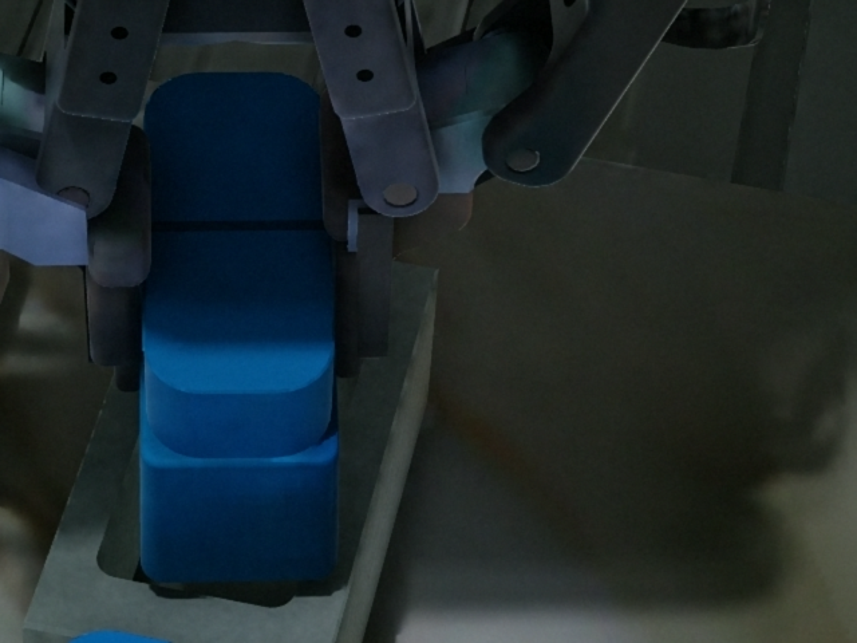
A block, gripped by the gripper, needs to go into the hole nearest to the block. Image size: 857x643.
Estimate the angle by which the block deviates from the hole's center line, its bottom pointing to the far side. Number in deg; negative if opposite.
+9
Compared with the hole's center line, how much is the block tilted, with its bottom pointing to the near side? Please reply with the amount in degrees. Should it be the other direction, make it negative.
-9
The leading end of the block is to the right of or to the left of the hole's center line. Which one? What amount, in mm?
0 mm
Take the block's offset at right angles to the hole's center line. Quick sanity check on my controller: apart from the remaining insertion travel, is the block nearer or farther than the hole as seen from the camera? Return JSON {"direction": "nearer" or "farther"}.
{"direction": "nearer"}
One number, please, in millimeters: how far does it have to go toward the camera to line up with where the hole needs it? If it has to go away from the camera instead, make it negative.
-3 mm
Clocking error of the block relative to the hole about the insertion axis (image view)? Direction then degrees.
CCW 15 deg
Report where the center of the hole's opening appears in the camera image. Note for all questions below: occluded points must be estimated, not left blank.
[237, 445]
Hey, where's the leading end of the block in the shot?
[236, 415]
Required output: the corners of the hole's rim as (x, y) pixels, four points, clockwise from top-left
[188, 291], [373, 326], [289, 611], [90, 572]
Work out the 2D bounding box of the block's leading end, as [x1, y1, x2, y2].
[140, 258, 338, 584]
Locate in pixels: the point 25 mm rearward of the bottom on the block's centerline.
[237, 335]
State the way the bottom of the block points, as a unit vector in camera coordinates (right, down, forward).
[-0.05, 0.55, 0.84]
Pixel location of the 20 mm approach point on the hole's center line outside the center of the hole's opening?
[238, 368]
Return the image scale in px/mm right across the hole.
5.8
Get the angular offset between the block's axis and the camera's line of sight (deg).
31
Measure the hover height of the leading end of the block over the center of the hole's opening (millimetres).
11
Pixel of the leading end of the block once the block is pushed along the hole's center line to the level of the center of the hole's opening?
[236, 456]
